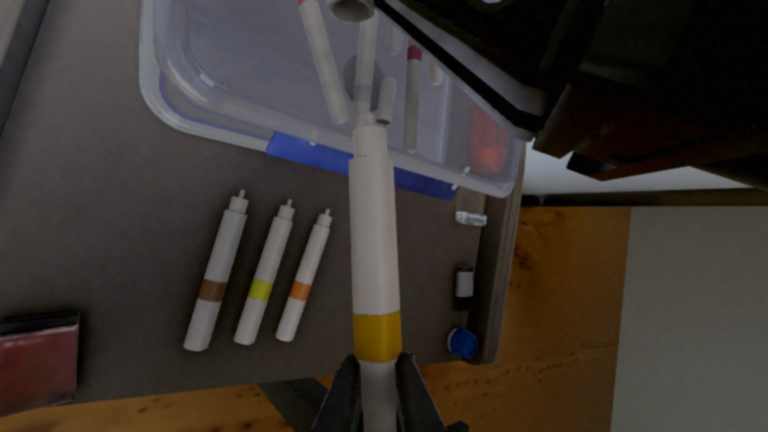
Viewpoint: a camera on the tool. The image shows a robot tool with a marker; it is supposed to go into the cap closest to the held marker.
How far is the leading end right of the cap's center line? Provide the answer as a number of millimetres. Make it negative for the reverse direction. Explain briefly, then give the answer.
Leading end at (369, 112), cap at (350, 11)
Gap along the axis ≈ 28.3 mm
Pushed straight in, it lands at (368, 19)
Its miss has a component of 17.4 px right
Scale that way ≈ 3.33 px/mm
Offset = 17.4 / 3.33 = 5.2 mm
=> 5.2
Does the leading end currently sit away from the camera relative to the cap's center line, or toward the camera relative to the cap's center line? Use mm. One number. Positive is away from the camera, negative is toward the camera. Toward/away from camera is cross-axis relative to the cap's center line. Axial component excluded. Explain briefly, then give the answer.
Leading end at (369, 112), cap at (350, 11)
Gap along the axis ≈ 28.3 mm
Pushed straight in, it lands at (368, 19)
Its miss has a component of 8.2 px away from the camera
Scale that way ≈ 1.91 px/mm
Offset = 8.2 / 1.91 = 4.3 mm
=> 4.3
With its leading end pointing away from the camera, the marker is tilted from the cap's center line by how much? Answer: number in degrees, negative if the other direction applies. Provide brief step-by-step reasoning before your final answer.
If it were straight, the marker would be seen about 75° from end-on
It's seen about 65° from end-on
Its tail end leans 75 - 65 = 10° toward the camera, so its leading end points away from the camera
=> 10
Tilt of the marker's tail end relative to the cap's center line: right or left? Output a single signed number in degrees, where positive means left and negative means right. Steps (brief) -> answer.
Leading end at (369, 112)
50 mm back along its center line: (375, 275)
If it were straight, that would be at (370, 271)
The difference has a component of 4.1 px right
At about 3.25 px/mm, that's 4.1 / 3.25 = 1.3 mm
Its tail end leans asin(1.3 / 50) = 1° that way, so its leading end points left
=> -1
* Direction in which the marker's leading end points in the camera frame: [-0.04, -0.99, 0.12]
